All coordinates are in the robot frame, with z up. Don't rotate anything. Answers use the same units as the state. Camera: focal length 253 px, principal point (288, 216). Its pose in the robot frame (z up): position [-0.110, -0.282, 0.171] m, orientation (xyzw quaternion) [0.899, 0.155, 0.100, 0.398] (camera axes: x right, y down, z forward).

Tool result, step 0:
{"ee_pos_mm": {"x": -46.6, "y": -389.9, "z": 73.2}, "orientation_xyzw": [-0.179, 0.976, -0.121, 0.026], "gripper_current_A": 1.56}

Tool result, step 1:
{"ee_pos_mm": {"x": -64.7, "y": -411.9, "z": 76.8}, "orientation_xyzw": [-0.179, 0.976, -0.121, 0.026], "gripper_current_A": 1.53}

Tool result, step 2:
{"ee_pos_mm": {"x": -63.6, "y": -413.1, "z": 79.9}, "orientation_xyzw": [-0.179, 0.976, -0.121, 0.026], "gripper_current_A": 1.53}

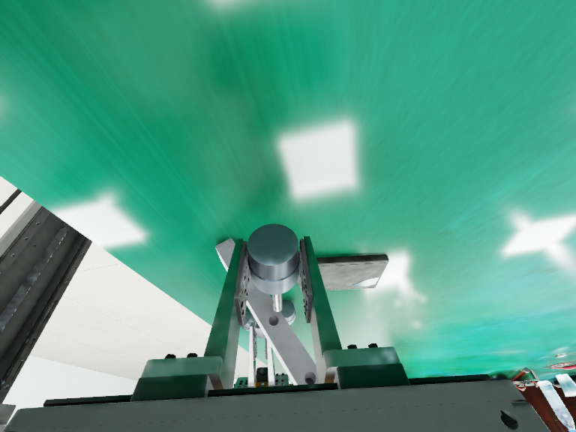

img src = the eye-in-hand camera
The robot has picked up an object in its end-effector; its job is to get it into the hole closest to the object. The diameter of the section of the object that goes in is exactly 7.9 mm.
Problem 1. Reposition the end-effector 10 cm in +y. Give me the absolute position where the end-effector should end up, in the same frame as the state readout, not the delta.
{"x": -63.6, "y": -313.1, "z": 79.9}
